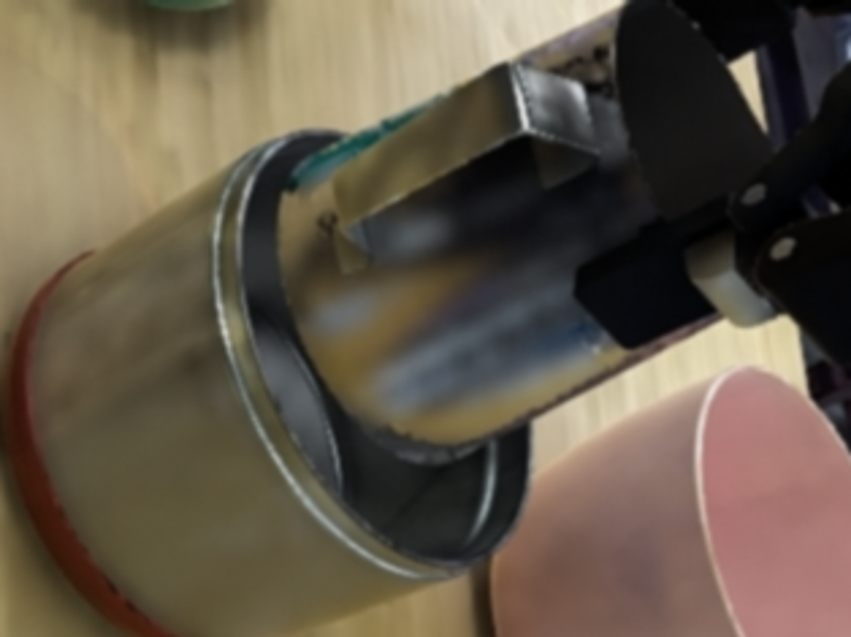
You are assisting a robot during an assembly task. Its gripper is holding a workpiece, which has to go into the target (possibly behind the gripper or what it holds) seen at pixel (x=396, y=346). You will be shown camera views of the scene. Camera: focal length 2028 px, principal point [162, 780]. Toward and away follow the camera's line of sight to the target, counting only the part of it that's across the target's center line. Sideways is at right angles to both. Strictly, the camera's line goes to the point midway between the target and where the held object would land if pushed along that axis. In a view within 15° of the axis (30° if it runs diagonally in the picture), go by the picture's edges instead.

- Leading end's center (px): [386, 308]
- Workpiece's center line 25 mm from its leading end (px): [471, 265]
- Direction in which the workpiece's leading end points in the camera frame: [-0.71, 0.24, 0.66]
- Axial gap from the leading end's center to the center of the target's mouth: 5.7 mm
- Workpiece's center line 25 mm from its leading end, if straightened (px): [470, 264]
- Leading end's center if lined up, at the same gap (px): [414, 337]
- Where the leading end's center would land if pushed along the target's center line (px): [368, 317]

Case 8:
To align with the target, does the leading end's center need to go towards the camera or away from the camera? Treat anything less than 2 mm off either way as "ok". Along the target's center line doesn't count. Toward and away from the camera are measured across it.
Away

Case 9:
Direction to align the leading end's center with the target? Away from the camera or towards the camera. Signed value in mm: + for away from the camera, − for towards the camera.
6.0

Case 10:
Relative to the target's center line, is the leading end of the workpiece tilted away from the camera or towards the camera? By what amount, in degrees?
1° towards
